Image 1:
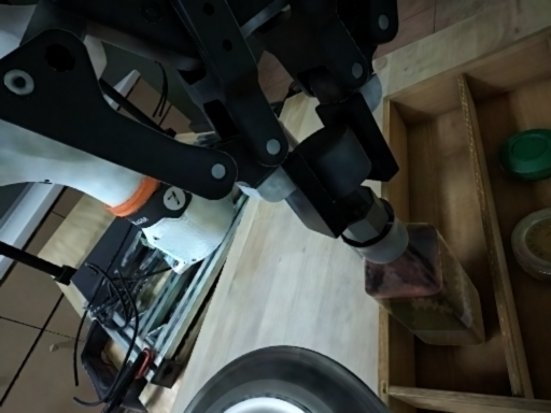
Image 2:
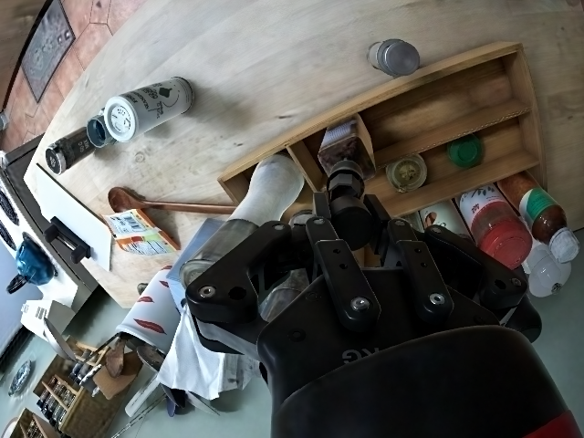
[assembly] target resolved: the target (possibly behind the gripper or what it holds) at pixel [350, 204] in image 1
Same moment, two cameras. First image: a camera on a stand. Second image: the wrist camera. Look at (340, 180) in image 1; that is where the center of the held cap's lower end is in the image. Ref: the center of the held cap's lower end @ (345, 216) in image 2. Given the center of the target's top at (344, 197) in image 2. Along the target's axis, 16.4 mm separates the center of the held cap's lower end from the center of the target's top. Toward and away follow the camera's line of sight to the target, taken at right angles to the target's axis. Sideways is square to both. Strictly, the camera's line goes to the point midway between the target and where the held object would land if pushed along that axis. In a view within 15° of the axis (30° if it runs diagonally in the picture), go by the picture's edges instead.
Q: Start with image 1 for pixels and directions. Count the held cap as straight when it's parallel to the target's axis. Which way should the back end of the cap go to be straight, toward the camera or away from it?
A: Toward the camera, by 15°.
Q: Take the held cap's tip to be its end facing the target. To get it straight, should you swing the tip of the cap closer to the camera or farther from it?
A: farther
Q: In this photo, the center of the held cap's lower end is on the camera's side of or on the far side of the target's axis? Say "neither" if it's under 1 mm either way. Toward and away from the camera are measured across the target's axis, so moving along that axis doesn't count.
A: camera's side
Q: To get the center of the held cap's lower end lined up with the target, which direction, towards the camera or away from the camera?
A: away
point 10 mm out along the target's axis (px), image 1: (338, 191)
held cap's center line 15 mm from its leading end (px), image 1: (320, 150)
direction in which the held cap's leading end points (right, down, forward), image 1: [0.58, 0.72, 0.39]
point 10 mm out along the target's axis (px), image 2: (343, 206)
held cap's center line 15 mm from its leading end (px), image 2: (350, 228)
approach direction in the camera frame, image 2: [0.21, -0.57, 0.79]
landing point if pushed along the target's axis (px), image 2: (347, 202)
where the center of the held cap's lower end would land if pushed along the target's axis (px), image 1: (359, 202)
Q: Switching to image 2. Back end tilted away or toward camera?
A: toward
